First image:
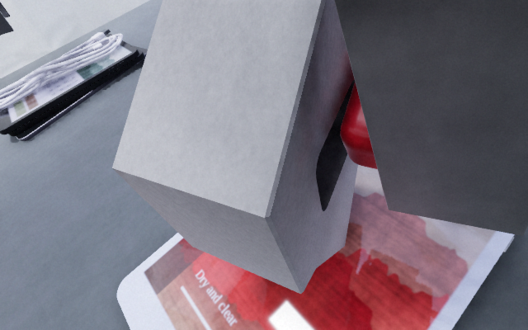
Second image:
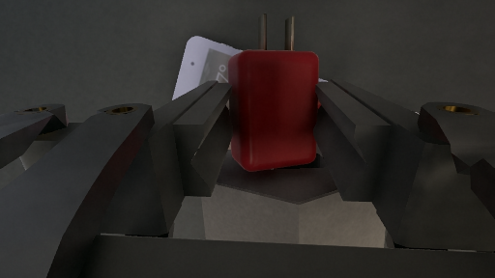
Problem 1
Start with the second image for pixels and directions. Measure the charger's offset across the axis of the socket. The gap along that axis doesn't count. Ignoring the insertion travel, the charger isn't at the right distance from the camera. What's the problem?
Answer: It's too close to the camera.
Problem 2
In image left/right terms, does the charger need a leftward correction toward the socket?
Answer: No
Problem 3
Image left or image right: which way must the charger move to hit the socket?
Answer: Image right
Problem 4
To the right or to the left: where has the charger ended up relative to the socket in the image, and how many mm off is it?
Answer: To the left, 7 mm
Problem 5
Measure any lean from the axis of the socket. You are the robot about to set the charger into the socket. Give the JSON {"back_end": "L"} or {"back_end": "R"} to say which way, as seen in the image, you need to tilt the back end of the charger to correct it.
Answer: {"back_end": "L"}
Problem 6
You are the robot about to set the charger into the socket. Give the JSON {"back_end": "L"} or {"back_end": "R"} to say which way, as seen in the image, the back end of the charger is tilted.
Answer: {"back_end": "R"}
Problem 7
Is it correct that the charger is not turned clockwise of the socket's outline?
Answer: Yes
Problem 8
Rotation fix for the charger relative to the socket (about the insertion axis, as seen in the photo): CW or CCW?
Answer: CW
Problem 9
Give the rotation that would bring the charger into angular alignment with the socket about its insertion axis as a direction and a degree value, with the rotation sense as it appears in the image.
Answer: clockwise 22 deg
